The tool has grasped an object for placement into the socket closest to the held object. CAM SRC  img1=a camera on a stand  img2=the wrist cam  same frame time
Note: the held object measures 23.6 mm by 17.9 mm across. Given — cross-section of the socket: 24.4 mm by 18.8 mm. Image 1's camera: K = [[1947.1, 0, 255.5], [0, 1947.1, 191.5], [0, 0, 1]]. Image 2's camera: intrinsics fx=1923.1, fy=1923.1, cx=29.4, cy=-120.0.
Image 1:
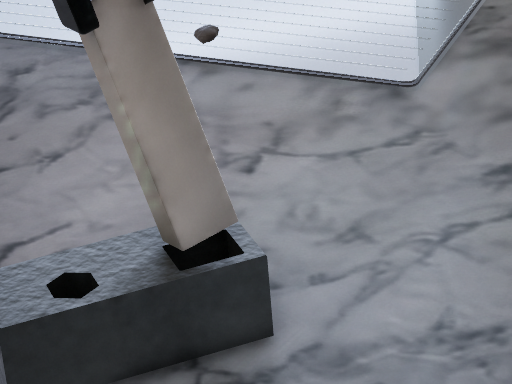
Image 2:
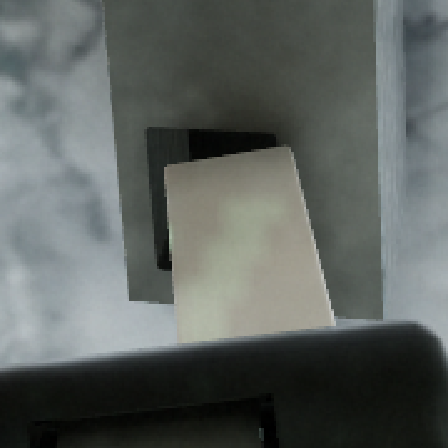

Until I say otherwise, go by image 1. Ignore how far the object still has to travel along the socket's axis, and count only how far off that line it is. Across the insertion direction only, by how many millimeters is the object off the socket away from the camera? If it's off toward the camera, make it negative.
+4.6 mm
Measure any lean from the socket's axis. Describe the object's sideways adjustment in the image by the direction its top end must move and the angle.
Right, 15°
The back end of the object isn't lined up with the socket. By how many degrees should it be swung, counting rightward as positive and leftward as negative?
+15°
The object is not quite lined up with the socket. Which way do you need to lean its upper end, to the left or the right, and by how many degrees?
To the right, 15°
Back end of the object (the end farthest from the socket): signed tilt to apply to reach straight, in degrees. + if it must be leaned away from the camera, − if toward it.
-10°
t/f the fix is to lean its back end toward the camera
true
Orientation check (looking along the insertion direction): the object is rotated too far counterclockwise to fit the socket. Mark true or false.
True
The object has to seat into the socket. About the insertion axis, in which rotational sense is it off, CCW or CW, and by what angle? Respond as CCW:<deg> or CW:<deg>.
CCW:7
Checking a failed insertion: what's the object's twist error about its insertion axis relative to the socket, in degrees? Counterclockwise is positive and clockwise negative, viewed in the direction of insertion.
7°
